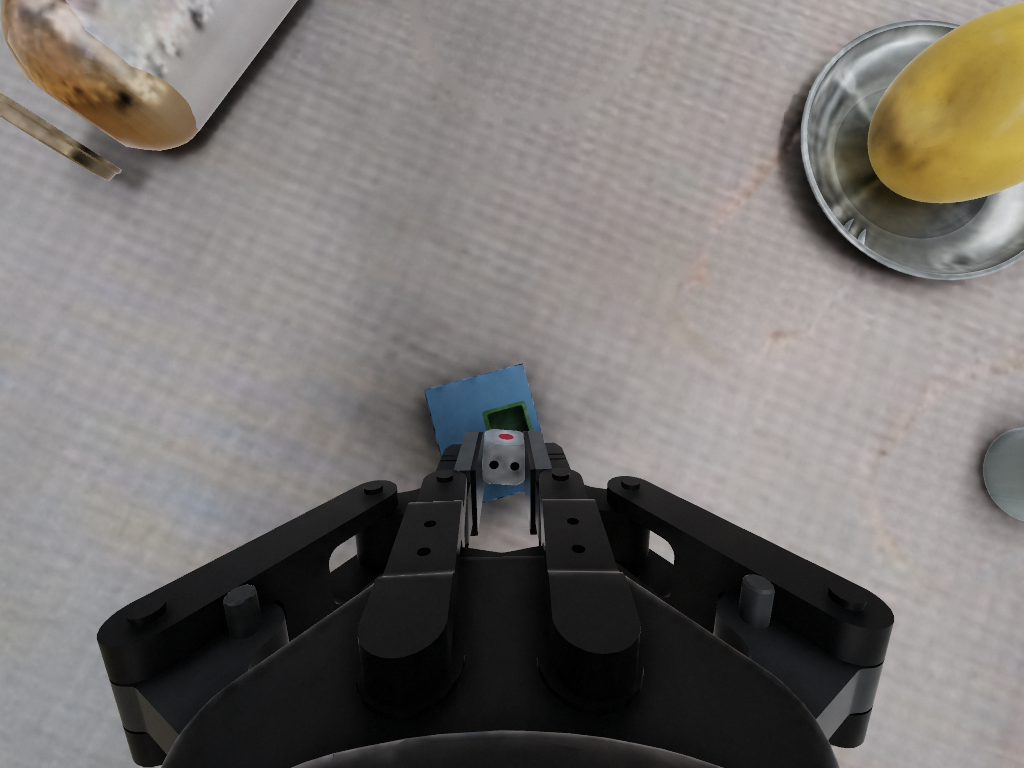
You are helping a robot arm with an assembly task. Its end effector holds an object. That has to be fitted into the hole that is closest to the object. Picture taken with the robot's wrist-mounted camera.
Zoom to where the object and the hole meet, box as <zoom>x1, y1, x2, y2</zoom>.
<zoom>460, 370, 590, 500</zoom>
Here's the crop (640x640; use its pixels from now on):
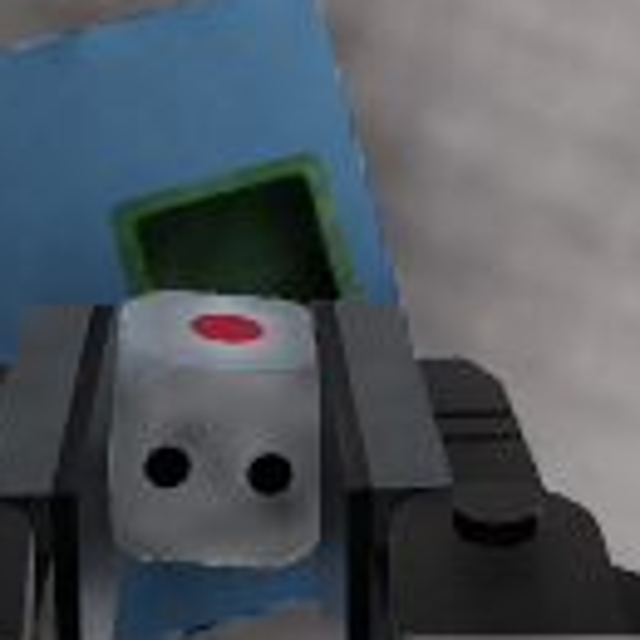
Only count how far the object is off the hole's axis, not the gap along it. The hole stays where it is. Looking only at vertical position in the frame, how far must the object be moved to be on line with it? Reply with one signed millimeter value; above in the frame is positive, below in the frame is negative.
+7.7 mm
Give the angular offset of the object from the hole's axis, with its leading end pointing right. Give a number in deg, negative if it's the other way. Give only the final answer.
-1
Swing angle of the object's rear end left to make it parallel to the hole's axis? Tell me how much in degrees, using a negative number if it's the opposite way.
+1
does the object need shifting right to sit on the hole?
yes
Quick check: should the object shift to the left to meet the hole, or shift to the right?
It should shift to the right.
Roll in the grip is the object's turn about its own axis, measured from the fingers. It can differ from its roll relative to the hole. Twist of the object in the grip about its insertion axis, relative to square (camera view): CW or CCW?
CW
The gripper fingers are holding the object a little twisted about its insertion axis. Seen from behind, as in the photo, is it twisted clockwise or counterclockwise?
Clockwise
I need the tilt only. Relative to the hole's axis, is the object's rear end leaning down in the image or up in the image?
down
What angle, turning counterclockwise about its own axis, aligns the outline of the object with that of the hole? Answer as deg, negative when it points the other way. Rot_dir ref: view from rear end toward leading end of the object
+20
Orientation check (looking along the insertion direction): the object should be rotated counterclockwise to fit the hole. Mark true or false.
True
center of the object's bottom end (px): (216, 384)
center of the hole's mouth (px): (241, 283)
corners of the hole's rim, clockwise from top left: (128, 218), (306, 169), (355, 348), (176, 398)
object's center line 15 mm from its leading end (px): (218, 469)
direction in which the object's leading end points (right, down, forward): [-0.03, -0.26, 0.96]
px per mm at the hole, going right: 10.9
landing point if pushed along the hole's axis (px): (216, 367)
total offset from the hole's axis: 8.0 mm
